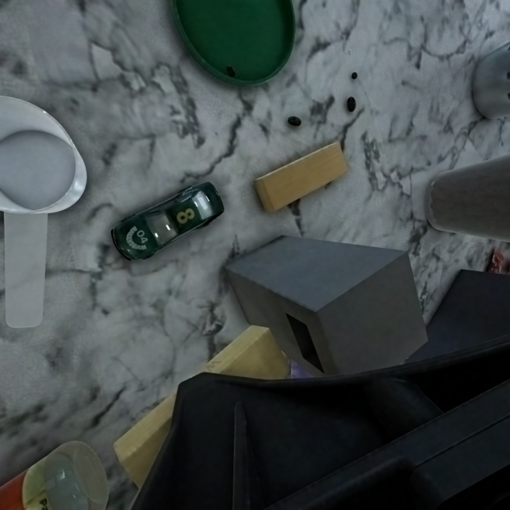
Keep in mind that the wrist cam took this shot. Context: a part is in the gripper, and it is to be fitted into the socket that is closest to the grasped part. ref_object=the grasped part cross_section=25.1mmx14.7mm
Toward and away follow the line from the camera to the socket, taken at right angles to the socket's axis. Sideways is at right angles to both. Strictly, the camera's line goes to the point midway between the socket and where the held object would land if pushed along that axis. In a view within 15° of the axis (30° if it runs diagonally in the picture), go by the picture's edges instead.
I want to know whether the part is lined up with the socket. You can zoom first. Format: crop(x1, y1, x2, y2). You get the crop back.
crop(60, 200, 370, 510)
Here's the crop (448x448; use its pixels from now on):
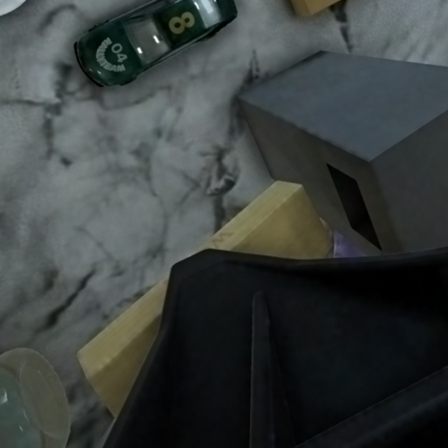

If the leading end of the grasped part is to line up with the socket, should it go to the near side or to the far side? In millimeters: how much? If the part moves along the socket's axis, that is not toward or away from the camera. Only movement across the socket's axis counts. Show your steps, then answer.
Leading end at (305, 211), socket at (353, 206)
Gap along the axis ≈ 13.3 mm
Pushed straight in, it lands at (336, 191)
Its miss has a component of 6.4 px to the far side
Scale that way ≈ 0.92 px/mm
Offset = 6.4 / 0.92 = 7.0 mm
So: 7.0 mm to the near side

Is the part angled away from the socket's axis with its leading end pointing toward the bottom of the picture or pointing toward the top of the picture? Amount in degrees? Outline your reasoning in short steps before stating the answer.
Leading end at (305, 211)
50 mm back along its center line: (186, 326)
If it were straight, that would be at (171, 301)
The difference has a component of 29.4 px toward the bottom of the picture
At about 3.63 px/mm, that's 29.4 / 3.63 = 8.1 mm
Its tail end leans asin(8.1 / 50) = 9° that way, so its leading end points toward the top of the picture
So: 9 degrees up

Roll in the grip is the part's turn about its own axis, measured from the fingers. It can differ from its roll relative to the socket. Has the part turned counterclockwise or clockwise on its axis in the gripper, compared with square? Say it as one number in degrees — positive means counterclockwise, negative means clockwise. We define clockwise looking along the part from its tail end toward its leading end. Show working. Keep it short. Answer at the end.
Across its leading end, its midline runs from (289, 181) to (320, 241)
Square in the fingers, that would run from (292, 182) to (317, 239)
So it's rolled about 8° counterclockwise
So: 8

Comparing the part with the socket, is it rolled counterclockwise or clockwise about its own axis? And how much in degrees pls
7 degrees counterclockwise

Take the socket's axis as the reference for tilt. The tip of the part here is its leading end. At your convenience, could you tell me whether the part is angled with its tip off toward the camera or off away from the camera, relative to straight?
Away

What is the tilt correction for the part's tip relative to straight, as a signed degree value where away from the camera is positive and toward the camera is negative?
-11°

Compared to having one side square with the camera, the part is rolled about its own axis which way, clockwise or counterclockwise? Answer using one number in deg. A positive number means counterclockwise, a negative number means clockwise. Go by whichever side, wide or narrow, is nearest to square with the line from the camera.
-31

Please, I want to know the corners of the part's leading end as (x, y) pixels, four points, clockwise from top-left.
(277, 179), (302, 183), (334, 245), (307, 236)

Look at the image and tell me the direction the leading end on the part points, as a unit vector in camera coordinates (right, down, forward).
[0.69, -0.47, 0.54]
